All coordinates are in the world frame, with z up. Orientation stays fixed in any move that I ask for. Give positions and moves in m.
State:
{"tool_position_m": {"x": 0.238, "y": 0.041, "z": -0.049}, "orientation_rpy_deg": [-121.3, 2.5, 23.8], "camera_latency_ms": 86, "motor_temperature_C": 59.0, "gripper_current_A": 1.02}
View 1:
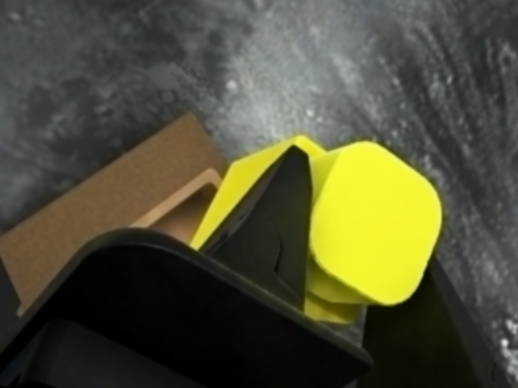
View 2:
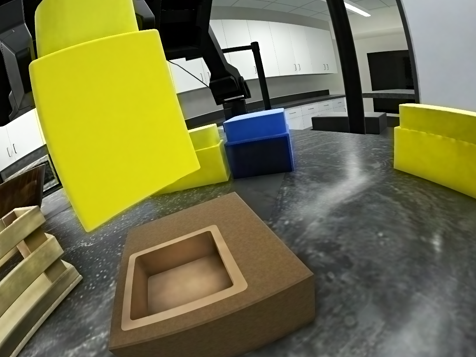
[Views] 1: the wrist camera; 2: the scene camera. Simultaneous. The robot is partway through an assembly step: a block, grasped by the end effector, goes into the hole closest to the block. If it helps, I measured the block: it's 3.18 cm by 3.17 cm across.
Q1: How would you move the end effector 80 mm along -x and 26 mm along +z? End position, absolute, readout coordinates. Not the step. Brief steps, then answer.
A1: Now at {"x": 0.238, "y": 0.041, "z": -0.049}
Move by {"x": -0.080, "y": 0.000, "z": 0.026}
x: 0.238 - 0.080 = 0.158
y: 0.041 + 0.000 = 0.041
z: -0.049 + 0.026 = -0.023
Answer: {"x": 0.158, "y": 0.041, "z": -0.023}

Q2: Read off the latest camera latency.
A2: 86 ms
